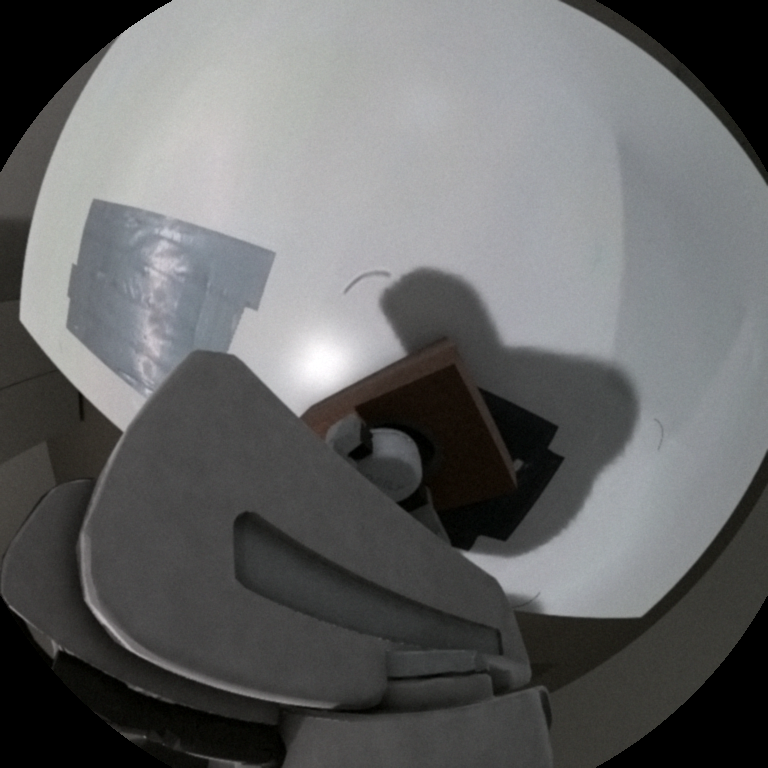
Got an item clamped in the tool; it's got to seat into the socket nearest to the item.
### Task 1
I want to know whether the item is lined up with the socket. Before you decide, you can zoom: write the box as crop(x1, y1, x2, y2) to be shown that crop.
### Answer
crop(280, 340, 450, 510)
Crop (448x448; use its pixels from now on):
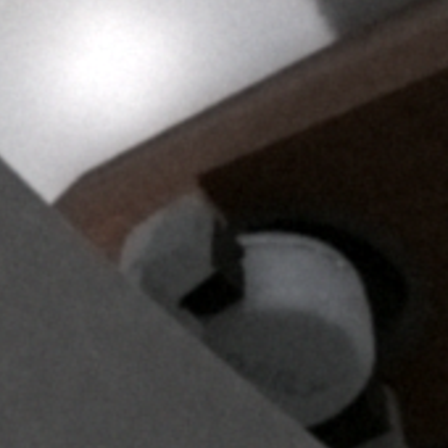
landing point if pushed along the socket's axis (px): (282, 268)
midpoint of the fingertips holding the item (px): (270, 312)
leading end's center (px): (268, 310)
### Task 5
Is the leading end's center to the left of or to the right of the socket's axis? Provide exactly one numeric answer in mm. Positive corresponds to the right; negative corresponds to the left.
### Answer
-7.6
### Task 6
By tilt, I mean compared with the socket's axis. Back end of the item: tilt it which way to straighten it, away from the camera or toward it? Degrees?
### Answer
Away from the camera, 8°
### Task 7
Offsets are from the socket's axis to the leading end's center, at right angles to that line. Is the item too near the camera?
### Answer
Yes
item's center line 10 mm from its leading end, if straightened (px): (256, 344)
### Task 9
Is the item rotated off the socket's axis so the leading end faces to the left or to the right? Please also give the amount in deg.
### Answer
16° left
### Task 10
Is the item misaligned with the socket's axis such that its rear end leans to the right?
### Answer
yes
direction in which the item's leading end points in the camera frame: [-0.08, -0.45, 0.89]
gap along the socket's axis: 13.5 mm
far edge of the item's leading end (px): (251, 377)
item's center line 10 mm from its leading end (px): (272, 342)
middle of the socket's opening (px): (307, 300)
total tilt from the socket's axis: 18°
